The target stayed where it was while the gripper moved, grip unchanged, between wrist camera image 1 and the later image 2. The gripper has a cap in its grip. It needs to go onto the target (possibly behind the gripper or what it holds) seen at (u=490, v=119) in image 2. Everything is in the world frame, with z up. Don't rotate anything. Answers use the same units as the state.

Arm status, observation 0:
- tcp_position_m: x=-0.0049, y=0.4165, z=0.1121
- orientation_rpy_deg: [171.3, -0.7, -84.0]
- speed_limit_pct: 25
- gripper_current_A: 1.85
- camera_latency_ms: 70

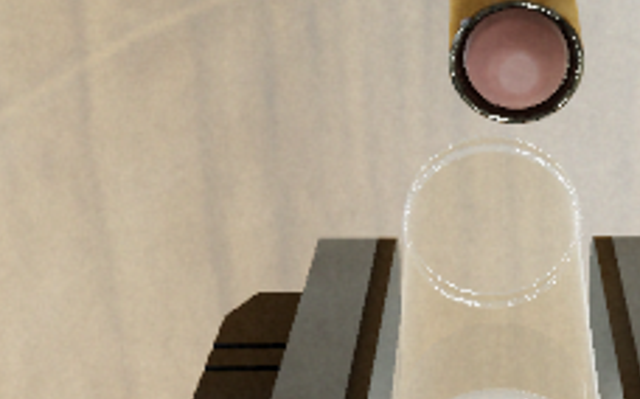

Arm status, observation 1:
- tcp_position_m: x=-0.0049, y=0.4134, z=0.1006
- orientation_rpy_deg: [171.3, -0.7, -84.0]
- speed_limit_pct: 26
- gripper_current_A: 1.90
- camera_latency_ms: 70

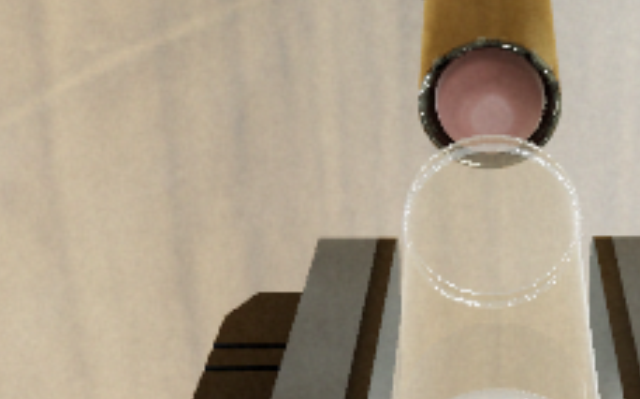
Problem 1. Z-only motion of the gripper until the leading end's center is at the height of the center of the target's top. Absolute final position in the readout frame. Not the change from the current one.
x=-0.0049, y=0.4134, z=0.0976

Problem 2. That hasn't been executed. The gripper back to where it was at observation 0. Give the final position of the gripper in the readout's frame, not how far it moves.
x=-0.0049, y=0.4165, z=0.1121
